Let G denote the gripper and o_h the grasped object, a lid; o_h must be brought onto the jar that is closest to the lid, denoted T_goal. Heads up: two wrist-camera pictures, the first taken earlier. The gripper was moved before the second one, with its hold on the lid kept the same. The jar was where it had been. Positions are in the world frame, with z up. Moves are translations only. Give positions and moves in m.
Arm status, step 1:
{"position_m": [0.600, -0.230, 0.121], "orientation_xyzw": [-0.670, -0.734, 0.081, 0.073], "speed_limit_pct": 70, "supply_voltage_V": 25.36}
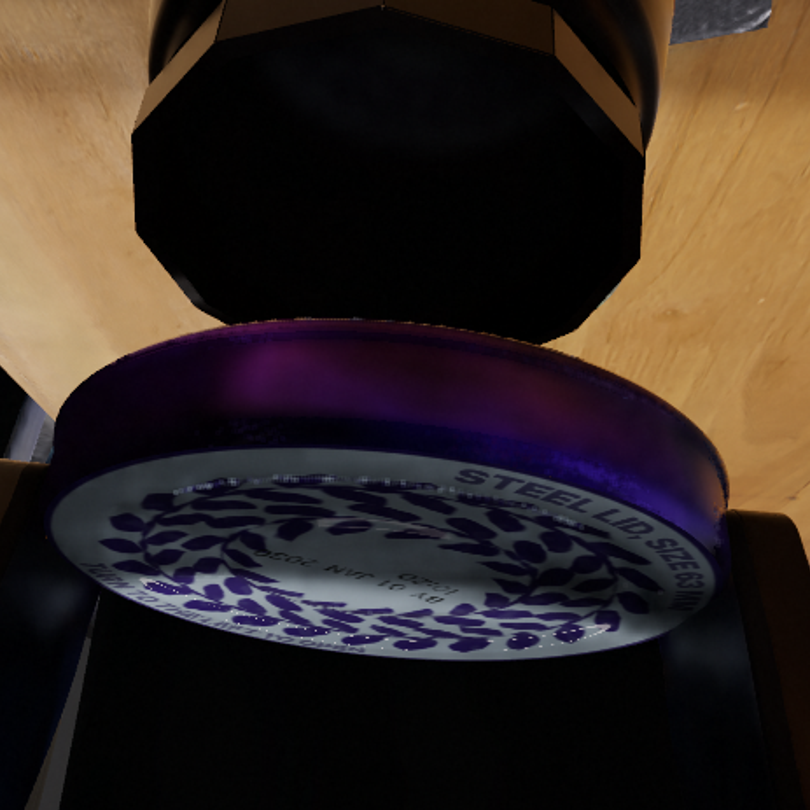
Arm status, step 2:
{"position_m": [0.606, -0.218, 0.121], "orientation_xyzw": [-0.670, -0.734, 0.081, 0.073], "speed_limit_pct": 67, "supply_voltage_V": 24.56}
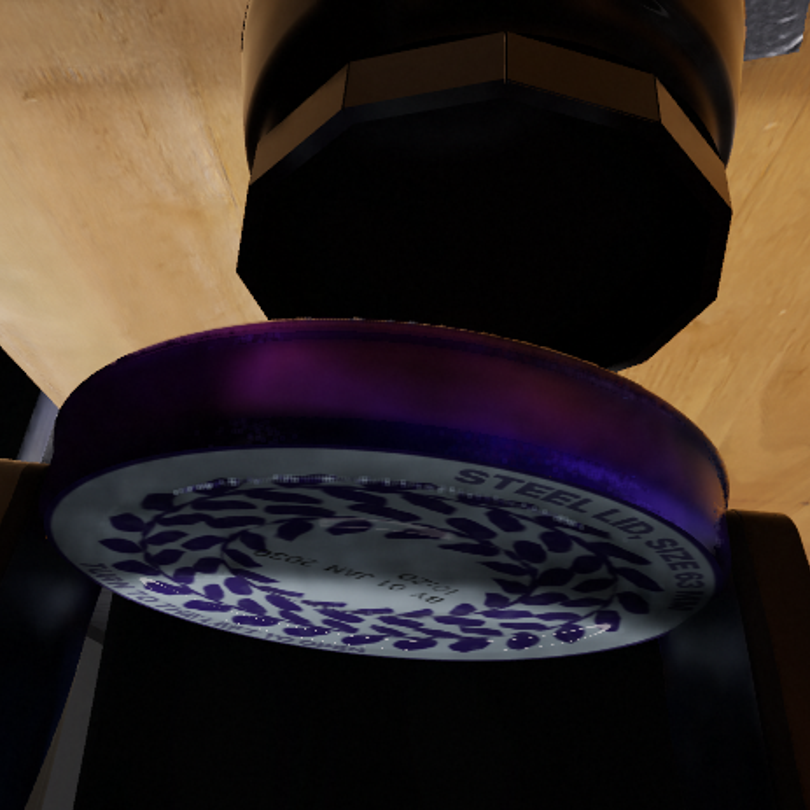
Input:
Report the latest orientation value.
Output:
[-0.670, -0.734, 0.081, 0.073]
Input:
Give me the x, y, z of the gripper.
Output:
[0.606, -0.218, 0.121]
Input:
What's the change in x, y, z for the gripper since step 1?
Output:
[0.006, 0.012, 0.000]
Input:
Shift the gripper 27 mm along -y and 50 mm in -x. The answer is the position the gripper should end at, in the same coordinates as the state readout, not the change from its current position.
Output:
[0.556, -0.245, 0.121]
